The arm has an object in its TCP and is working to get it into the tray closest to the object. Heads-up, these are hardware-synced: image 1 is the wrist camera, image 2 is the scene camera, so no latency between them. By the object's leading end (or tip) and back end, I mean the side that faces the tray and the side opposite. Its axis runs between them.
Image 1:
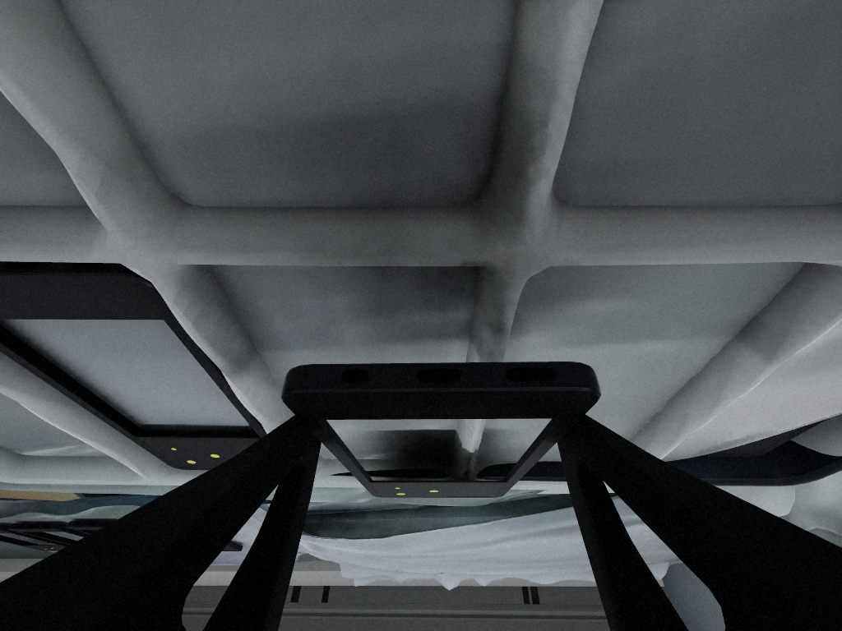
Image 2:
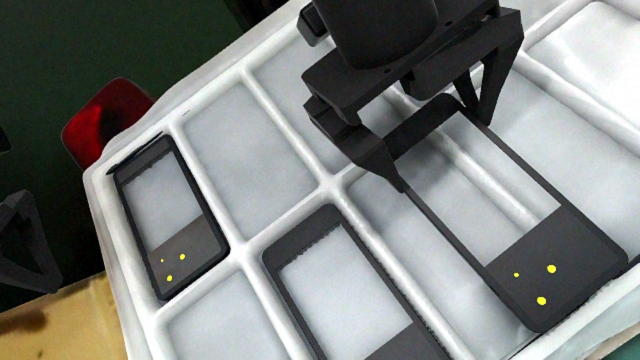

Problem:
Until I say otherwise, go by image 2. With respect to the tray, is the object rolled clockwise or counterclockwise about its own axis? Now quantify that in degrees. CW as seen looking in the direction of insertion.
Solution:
counterclockwise, 1 degree
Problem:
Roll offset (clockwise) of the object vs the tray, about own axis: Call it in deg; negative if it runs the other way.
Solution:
-1
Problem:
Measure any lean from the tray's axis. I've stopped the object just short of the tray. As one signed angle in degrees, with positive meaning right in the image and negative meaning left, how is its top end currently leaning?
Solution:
5°
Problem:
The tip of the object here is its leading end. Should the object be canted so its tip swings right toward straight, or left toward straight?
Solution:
Right
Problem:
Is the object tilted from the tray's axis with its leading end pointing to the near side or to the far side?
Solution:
far side
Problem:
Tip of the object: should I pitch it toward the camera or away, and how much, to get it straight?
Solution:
Toward, 5°
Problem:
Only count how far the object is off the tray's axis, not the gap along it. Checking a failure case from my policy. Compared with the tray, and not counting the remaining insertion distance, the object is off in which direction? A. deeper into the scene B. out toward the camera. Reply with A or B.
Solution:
A
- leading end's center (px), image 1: (437, 450)
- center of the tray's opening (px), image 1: (368, 418)
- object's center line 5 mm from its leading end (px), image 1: (437, 463)
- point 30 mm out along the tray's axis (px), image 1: (359, 493)
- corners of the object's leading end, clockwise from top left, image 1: (276, 363), (604, 359), (501, 485), (374, 485)
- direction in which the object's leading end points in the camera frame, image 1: [0.01, -0.83, 0.56]
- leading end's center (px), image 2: (484, 201)
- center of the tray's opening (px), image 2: (447, 229)
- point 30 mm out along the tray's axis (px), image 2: (446, 216)
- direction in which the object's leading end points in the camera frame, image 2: [0.22, 0.31, 0.92]
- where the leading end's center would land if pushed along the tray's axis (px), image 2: (483, 207)
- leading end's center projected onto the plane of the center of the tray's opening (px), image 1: (437, 422)
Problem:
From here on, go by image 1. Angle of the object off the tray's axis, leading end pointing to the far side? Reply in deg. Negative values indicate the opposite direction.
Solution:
-7
